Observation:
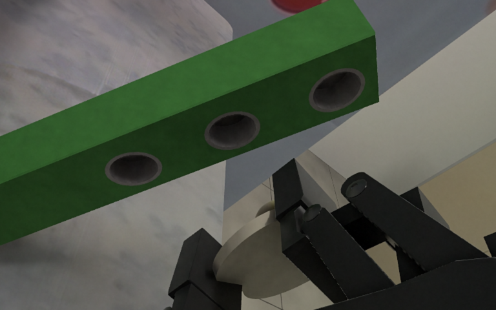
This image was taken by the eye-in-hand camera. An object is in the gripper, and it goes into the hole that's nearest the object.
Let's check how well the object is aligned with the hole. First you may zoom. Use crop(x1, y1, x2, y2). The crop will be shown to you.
crop(140, 80, 340, 280)
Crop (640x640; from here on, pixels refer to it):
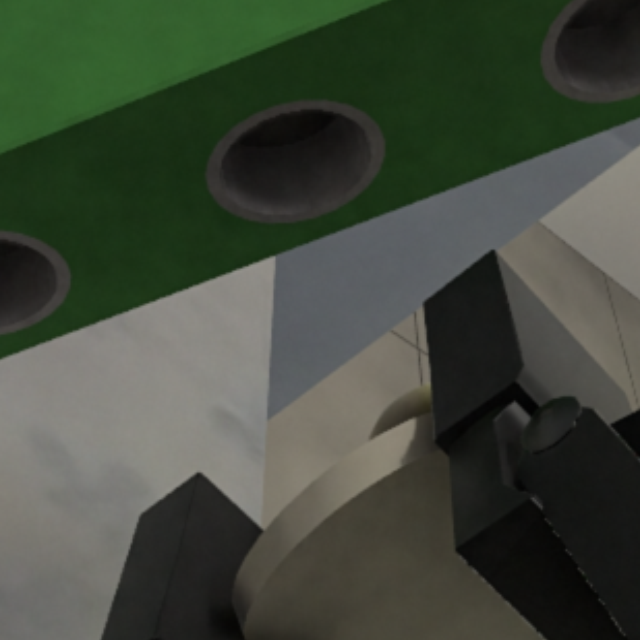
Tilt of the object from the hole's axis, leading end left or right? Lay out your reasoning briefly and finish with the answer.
Leading end at (420, 404)
10 mm back along its center line: (466, 498)
If it were straight, that would be at (450, 504)
The difference has a component of 16.8 px right
At about 11.75 px/mm, that's 16.8 / 11.75 = 1.4 mm
Its rear end leans asin(1.4 / 10) = 8° that way, so its leading end points left
Answer: left
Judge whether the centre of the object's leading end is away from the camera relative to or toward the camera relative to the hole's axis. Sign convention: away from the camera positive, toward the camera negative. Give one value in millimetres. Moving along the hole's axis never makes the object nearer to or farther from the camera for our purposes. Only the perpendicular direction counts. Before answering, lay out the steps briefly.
Leading end at (420, 404), hole at (296, 164)
Gap along the axis ≈ 25.3 mm
Pushed straight in, it lands at (356, 193)
Its miss has a component of 44.0 px away from the camera
Scale that way ≈ 6.39 px/mm
Offset = 44.0 / 6.39 = 6.9 mm
Answer: 6.9
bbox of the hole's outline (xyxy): [219, 110, 371, 215]
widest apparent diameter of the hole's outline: 156 px
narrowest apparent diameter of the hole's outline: 101 px
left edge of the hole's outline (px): (221, 186)
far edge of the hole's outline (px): (310, 210)
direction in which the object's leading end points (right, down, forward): [-0.36, -0.72, 0.59]
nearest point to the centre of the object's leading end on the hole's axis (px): (355, 382)
